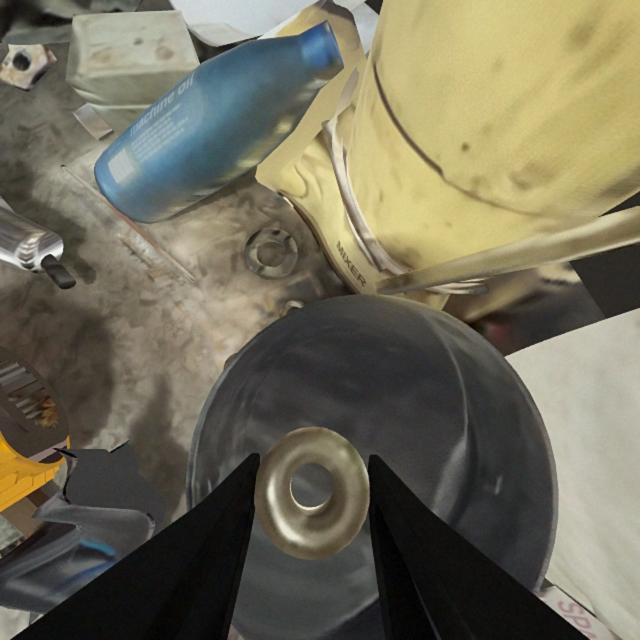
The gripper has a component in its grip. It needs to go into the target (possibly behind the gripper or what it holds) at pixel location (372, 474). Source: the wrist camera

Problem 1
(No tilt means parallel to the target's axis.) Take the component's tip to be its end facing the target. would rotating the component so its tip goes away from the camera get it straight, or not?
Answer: no
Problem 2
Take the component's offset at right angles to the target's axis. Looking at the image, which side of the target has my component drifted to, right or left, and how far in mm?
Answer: Left, 24.2 mm
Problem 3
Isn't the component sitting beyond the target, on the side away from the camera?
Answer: No
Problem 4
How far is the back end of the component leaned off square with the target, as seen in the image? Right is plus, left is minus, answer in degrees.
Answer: 3.0°
